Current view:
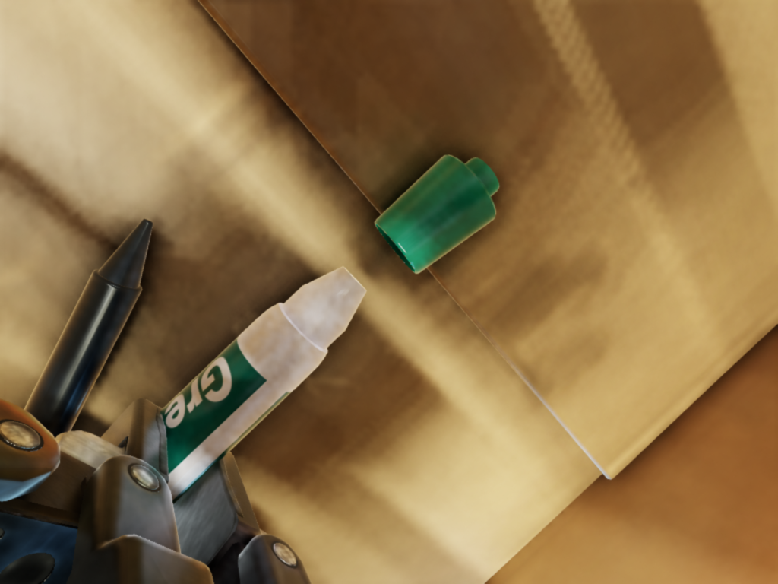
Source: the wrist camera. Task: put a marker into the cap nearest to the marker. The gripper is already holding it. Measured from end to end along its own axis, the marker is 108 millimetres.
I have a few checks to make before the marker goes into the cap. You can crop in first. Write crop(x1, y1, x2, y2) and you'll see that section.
crop(160, 170, 470, 480)
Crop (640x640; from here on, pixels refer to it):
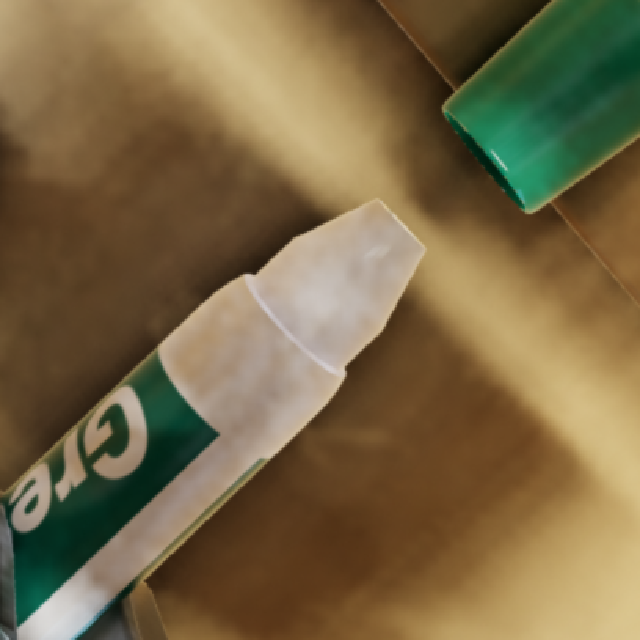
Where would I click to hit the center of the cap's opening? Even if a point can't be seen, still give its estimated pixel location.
[485, 161]
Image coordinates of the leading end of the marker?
[401, 223]
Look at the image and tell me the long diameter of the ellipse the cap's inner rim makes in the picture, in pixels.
127 px
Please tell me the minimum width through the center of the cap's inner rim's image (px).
10 px
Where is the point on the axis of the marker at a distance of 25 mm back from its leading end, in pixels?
[242, 376]
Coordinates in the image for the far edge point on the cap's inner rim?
[481, 164]
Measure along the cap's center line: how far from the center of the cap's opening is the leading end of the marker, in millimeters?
12.0 mm
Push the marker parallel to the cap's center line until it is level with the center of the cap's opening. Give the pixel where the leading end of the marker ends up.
[483, 156]
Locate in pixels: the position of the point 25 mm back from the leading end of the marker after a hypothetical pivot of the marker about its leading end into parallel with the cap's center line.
[231, 365]
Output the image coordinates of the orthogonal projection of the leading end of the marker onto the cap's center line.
[405, 227]
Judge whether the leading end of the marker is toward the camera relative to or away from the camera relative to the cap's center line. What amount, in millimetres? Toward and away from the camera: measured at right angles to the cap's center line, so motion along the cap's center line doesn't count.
Unclear from this view: somewhere between 10.0 mm toward and 0.0 mm. I'd look again from closer, or from another side.
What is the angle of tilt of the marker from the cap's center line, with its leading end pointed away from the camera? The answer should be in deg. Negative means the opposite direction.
-0.2
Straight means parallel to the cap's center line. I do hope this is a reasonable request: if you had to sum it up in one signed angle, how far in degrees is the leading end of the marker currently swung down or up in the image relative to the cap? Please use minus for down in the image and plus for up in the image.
+4.1°
